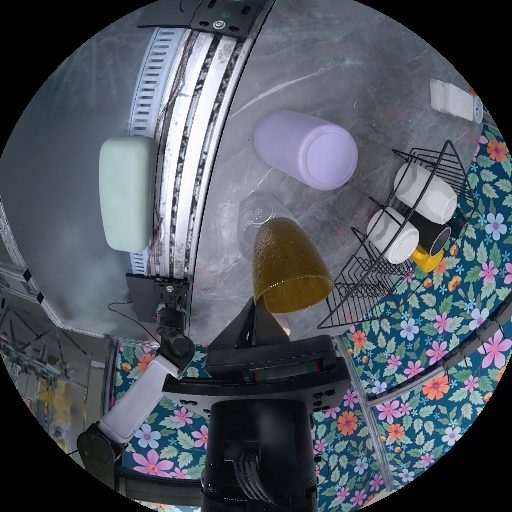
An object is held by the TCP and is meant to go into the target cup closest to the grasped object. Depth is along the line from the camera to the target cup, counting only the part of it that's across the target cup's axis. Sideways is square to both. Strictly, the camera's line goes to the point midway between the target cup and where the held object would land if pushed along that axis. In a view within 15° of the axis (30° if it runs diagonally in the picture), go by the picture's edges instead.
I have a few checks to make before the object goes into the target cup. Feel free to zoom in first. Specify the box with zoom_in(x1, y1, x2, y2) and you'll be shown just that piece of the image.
zoom_in(150, 100, 350, 300)
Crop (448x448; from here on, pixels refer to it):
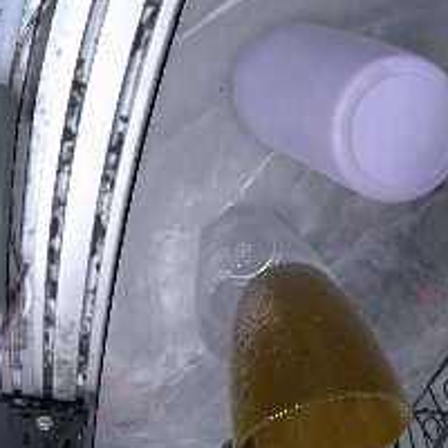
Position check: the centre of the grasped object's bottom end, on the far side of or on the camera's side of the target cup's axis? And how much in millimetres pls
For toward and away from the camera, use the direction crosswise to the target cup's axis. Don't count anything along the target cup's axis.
camera's side, 18 mm
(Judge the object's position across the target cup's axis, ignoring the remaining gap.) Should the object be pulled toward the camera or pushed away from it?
pushed
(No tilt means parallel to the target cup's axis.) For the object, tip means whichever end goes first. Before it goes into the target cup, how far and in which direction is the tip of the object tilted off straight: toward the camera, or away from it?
8° toward the camera
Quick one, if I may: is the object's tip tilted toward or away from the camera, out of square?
Toward
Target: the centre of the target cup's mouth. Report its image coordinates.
(272, 319)
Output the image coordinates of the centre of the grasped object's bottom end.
(286, 297)
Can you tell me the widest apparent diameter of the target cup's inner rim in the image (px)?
140 px
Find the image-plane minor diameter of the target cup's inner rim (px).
107 px
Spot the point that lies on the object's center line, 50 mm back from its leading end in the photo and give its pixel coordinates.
(309, 379)
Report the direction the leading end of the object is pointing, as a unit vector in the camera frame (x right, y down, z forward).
[-0.13, -0.78, 0.61]
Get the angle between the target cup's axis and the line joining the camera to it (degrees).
40 degrees
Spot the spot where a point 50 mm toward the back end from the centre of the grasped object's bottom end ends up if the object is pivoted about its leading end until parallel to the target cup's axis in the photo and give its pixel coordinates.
(317, 365)
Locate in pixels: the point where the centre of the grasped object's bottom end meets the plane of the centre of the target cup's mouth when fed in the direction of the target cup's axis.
(280, 286)
